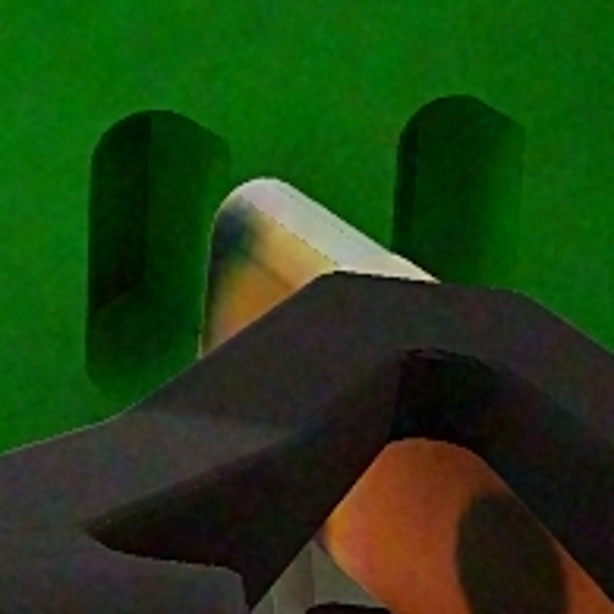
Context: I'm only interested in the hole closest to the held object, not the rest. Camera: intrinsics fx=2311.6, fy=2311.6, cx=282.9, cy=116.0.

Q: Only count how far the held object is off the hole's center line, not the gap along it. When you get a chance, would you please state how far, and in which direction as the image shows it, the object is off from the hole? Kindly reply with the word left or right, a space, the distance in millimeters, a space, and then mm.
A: right 2.2 mm
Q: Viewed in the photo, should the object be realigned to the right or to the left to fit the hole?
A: Left
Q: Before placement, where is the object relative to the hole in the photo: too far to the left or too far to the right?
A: It's too far to the right.
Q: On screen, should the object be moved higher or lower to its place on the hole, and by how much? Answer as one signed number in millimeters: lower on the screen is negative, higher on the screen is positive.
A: -0.8 mm
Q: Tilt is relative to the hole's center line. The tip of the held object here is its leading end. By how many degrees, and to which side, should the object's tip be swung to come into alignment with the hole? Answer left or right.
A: 14 degrees, right
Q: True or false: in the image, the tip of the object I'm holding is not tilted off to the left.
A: False
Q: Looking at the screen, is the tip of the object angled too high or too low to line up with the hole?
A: Too high
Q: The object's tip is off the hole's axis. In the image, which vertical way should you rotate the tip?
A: Down
